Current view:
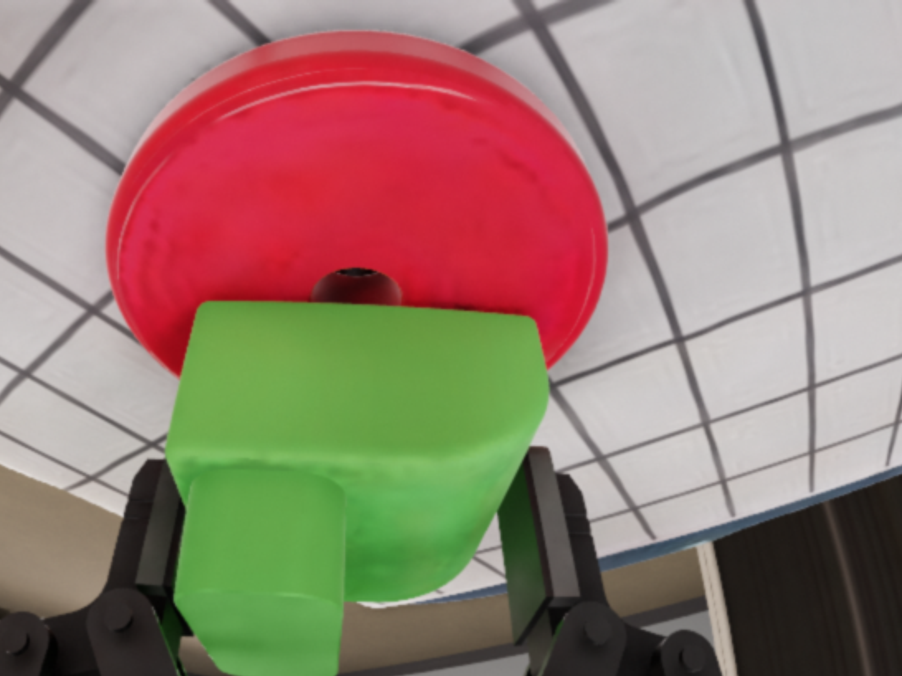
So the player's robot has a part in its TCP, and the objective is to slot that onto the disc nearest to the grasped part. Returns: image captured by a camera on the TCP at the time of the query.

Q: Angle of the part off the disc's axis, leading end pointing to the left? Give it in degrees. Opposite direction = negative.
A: -1

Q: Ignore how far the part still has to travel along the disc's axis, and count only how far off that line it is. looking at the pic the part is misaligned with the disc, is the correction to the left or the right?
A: to the left

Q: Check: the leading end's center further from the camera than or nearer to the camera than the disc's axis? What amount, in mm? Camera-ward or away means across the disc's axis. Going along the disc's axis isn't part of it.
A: further, 30.2 mm

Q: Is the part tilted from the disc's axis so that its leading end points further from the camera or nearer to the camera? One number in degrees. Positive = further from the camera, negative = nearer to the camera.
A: 2

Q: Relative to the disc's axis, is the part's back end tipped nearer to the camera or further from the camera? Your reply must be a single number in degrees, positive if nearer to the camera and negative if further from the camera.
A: 2

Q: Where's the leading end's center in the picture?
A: (360, 408)

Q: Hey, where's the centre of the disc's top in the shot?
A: (356, 303)

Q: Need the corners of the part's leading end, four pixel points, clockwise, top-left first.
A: (195, 299), (539, 315), (472, 486), (233, 477)

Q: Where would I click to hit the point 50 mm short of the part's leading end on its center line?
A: (356, 625)

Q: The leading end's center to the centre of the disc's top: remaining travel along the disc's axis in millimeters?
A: 3.4 mm

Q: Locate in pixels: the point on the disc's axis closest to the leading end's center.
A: (356, 316)

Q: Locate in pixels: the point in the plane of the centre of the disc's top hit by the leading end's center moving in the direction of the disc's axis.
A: (360, 396)

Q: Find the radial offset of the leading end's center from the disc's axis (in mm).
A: 30.2 mm
